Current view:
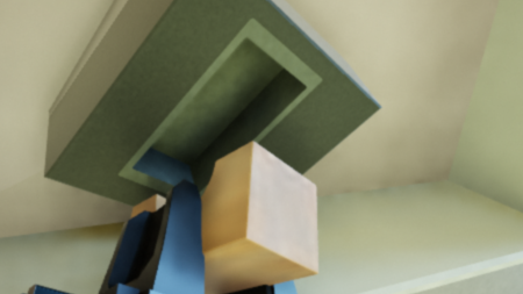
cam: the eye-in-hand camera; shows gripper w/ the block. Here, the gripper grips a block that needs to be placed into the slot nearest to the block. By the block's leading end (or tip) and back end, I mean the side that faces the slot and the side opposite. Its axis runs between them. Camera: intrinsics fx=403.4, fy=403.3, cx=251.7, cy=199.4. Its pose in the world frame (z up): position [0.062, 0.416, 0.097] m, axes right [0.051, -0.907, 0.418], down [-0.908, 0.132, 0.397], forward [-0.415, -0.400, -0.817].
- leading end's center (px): [218, 196]
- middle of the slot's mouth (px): [217, 128]
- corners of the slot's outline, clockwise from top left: [246, 36], [307, 87], [196, 195], [131, 168]
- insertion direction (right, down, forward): [-0.26, -0.74, 0.62]
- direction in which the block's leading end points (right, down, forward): [0.06, -0.86, 0.50]
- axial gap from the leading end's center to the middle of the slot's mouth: 21.8 mm
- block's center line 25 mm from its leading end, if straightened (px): [235, 257]
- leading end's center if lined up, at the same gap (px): [231, 171]
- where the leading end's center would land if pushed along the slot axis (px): [205, 153]
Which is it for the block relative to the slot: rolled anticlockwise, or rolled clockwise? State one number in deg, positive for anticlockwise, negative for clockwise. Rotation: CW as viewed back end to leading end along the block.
-1
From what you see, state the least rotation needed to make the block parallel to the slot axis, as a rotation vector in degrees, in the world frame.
[15, 14, 5]
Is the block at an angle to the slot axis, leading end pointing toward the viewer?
yes
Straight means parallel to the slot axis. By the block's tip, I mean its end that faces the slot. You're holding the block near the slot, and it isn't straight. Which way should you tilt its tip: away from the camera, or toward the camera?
away
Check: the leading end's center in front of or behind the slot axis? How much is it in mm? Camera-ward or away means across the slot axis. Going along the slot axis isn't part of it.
behind, 9.8 mm
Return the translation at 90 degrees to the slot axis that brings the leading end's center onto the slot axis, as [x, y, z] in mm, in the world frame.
[10.4, -2.6, 4.9]
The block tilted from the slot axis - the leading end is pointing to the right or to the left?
right
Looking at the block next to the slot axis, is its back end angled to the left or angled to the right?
left
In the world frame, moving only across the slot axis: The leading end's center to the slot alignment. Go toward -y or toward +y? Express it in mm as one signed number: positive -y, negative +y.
+2.6
